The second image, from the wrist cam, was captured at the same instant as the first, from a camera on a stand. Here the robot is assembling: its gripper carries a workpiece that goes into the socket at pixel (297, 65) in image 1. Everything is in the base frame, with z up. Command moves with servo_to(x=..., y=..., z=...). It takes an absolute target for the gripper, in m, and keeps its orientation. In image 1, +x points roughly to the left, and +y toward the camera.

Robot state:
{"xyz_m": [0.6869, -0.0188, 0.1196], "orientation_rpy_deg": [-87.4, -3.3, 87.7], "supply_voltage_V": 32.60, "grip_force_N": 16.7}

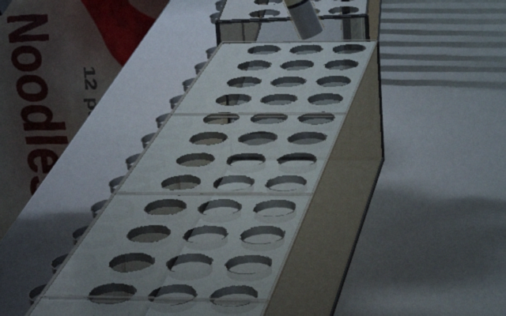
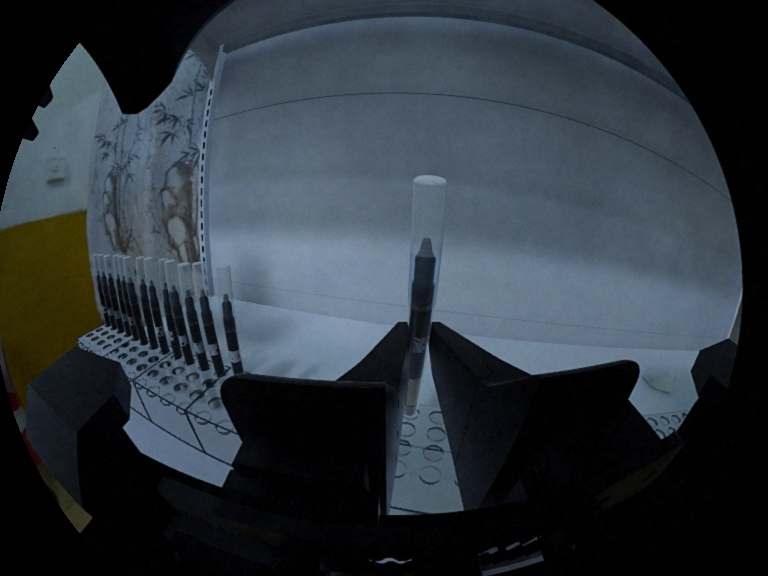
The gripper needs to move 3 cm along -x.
servo_to(x=0.6569, y=-0.0188, z=0.1196)
